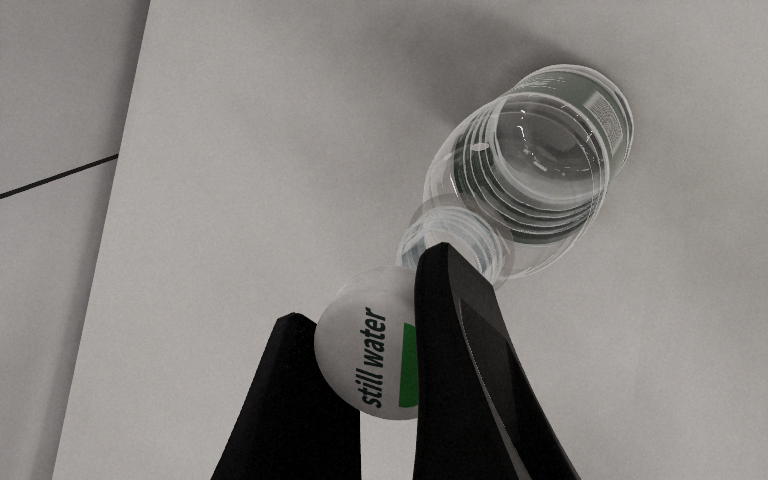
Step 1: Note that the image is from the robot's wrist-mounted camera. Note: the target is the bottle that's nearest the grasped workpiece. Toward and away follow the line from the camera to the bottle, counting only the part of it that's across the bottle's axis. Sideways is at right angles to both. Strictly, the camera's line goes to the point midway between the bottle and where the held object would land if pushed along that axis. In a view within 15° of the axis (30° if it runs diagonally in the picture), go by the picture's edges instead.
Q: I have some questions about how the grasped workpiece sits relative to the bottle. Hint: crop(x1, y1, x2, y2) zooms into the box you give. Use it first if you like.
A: crop(310, 140, 590, 420)
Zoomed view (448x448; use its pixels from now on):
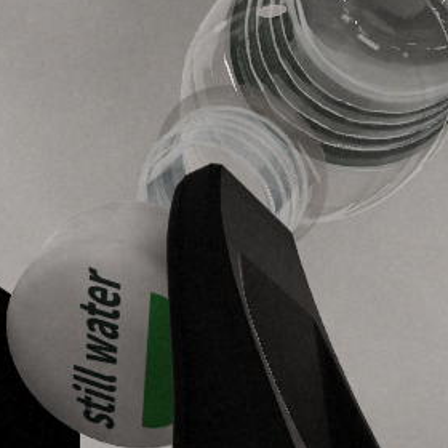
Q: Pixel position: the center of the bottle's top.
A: [203, 210]
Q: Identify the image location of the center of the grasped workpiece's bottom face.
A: [142, 304]
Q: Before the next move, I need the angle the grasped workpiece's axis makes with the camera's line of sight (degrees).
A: 35.7 deg
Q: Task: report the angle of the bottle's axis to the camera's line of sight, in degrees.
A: 31.7 deg
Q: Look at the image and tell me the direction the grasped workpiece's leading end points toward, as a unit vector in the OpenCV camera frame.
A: [0.32, -0.40, 0.86]
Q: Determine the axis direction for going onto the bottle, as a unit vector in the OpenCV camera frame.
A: [0.42, -0.35, 0.84]
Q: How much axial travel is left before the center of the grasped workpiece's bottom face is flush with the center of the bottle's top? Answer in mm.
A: 36.4 mm
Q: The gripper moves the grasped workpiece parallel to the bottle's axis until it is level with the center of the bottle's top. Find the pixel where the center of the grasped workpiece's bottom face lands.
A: [231, 201]
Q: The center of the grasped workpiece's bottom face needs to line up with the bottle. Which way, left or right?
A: left
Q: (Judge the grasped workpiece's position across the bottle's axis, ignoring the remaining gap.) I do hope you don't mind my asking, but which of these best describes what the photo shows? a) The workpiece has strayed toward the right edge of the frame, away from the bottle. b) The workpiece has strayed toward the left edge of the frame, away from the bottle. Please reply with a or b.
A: a
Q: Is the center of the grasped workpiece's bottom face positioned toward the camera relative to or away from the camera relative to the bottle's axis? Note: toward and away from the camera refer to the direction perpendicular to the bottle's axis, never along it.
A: toward
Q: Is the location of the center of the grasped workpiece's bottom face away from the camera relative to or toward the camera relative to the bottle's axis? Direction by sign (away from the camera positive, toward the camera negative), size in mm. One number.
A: -4.8
